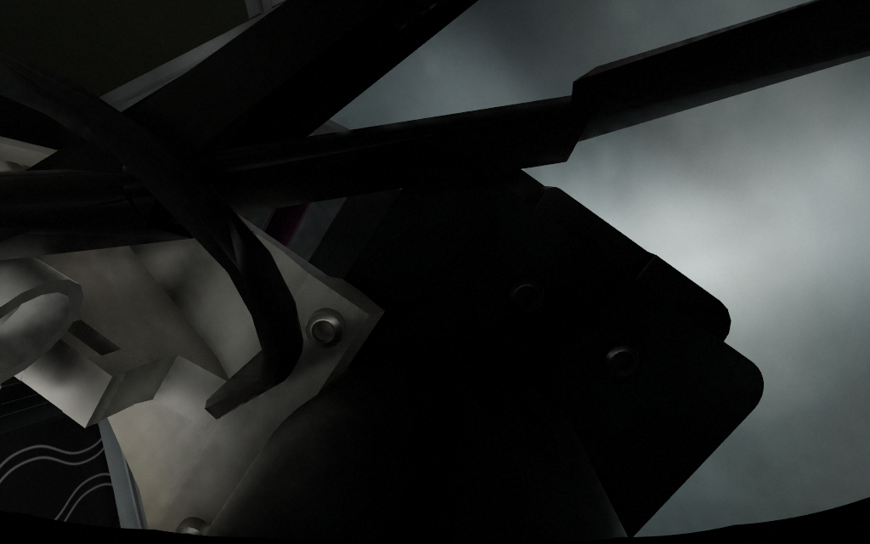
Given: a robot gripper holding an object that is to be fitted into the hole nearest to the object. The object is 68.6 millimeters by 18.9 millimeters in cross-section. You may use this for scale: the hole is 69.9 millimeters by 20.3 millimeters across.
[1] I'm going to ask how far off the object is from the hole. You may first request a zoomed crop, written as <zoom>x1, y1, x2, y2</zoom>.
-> <zoom>70, 0, 570, 500</zoom>
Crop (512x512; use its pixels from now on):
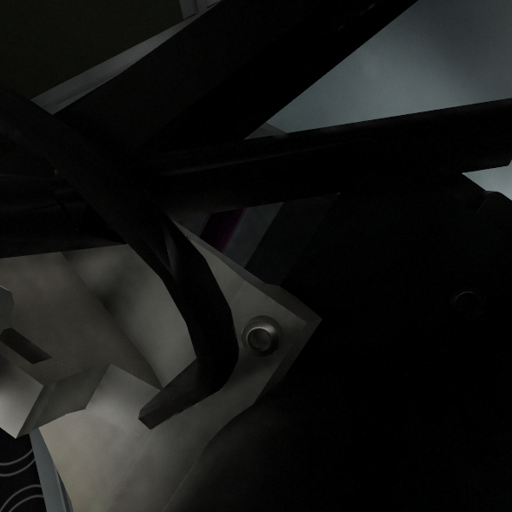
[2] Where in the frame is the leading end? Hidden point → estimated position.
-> [264, 246]
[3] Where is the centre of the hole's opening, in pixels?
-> [209, 248]
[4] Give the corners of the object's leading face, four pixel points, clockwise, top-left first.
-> [299, 170], [316, 177], [235, 309], [212, 315]
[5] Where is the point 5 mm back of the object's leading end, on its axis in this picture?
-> [274, 253]
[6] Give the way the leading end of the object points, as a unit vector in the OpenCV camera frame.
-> [-0.80, -0.58, 0.15]
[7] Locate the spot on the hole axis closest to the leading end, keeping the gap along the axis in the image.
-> [259, 287]
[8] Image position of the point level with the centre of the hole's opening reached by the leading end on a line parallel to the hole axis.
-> [208, 205]
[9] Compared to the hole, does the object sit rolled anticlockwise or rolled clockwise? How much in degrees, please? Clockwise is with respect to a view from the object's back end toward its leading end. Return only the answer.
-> clockwise, 1.3°
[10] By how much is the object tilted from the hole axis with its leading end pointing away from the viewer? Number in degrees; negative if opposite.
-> -4.1
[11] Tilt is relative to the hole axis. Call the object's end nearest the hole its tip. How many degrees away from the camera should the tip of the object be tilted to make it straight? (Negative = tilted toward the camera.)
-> 4.1°
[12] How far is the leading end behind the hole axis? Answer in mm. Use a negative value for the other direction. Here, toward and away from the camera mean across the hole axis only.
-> -21
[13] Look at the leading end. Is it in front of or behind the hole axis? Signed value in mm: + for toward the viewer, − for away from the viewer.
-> 21
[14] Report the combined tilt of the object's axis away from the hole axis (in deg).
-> 4.1°
